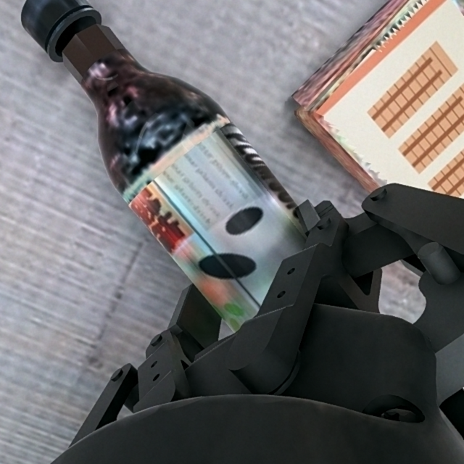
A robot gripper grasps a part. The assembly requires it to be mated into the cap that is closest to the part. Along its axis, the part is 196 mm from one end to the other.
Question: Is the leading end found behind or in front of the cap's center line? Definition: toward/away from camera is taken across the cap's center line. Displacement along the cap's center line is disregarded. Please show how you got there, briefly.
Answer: Leading end at [86, 45], cap at [76, 37]
Gap along the axis ≈ 11.4 mm
Pushed straight in, it lands at [66, 23]
Its miss has a component of 16.5 px toward the viewer
Scale that way ≈ 1.15 px/mm
Offset = 16.5 / 1.15 = 14.3 mm
So: In front

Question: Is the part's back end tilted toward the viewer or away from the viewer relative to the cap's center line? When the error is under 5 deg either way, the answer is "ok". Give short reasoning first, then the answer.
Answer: If it were straight, the part would be seen about 67° from end-on
It's seen about 66° from end-on
Its back end leans 67 - 66 = 1° toward the viewer, so its leading end points away from the viewer
So: ok

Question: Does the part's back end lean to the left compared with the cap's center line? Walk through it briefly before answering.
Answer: Leading end at [86, 45]
50 mm back along its center line: [161, 138]
If it were straight, that would be at [167, 134]
The difference has a component of 7.9 px to the left
At about 2.2 px/mm, that's 7.9 / 2.2 = 3.6 mm
Its back end leans asin(3.6 / 50) = 4° that way, so its leading end points to the right
So: Yes
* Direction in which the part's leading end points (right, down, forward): [-0.62, -0.77, -0.15]
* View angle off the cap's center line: 66 deg
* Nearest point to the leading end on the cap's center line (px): [94, 56]
